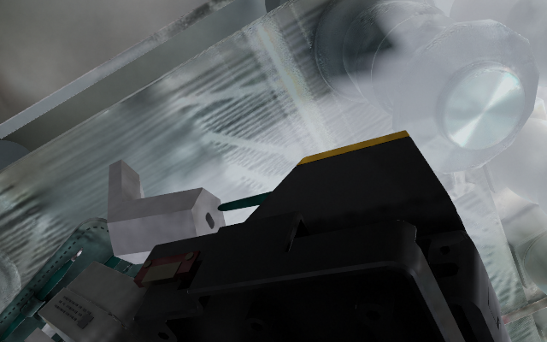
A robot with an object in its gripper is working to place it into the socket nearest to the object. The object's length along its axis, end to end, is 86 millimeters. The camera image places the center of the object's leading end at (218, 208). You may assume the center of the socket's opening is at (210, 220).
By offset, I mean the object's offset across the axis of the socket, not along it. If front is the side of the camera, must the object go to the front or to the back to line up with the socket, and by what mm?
To the front, 7 mm.

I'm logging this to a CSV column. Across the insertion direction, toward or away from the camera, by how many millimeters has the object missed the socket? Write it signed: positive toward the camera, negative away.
-7
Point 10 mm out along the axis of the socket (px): (231, 217)
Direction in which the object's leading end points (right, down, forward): [-0.82, 0.21, 0.53]
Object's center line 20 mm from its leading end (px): (257, 200)
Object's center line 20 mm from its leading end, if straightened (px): (261, 201)

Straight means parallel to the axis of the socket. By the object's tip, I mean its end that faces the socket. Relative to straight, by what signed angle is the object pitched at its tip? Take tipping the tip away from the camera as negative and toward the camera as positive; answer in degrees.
-9°
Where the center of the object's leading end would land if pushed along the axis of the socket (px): (216, 208)
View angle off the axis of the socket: 59°
